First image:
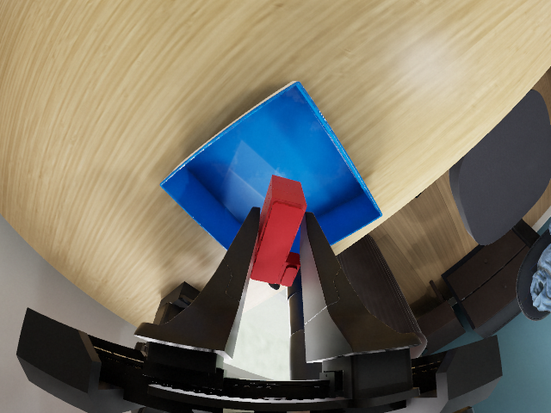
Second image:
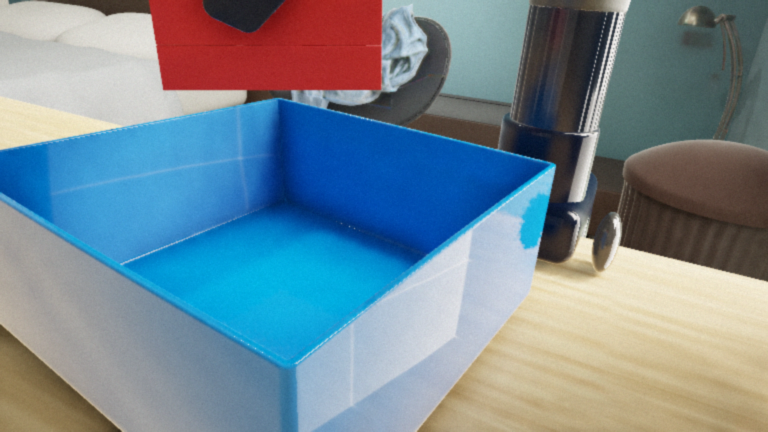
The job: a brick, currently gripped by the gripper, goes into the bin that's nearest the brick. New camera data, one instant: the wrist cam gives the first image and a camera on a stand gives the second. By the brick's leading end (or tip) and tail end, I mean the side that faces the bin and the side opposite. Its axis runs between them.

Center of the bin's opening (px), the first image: [275, 200]
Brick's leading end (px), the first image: [274, 216]
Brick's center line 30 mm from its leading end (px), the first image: [274, 247]
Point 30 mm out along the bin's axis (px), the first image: [275, 227]
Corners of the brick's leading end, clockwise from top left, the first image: [272, 174], [300, 182], [276, 251], [251, 245]
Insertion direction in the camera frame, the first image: [-0.01, -0.50, 0.87]
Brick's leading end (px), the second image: [277, 83]
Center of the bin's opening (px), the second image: [280, 162]
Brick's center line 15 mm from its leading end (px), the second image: [272, 15]
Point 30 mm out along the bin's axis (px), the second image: [278, 37]
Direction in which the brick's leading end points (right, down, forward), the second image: [-0.01, 0.91, 0.42]
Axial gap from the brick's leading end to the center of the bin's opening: 1.97 cm
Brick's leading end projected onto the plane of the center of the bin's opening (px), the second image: [278, 163]
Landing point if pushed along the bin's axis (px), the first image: [274, 199]

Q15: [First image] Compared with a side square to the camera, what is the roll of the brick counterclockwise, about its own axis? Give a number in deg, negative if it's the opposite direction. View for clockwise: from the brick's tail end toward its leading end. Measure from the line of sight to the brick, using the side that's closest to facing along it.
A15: -16

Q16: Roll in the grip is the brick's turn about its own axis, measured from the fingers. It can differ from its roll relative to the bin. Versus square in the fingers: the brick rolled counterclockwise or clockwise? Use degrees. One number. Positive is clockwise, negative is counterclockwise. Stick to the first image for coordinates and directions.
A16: 9

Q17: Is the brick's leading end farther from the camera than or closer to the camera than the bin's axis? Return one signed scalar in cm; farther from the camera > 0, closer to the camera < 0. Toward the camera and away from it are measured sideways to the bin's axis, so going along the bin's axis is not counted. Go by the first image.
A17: -0.04

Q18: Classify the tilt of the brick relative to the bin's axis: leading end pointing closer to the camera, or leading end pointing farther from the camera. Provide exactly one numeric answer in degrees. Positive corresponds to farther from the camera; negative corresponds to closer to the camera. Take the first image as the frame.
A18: 3

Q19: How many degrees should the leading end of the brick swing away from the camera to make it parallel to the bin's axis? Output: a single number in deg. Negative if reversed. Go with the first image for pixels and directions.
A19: -3

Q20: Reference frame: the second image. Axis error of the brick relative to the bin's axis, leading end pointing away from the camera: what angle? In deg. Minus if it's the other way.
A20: 0

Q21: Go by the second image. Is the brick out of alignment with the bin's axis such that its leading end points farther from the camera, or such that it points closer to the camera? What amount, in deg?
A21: 0°
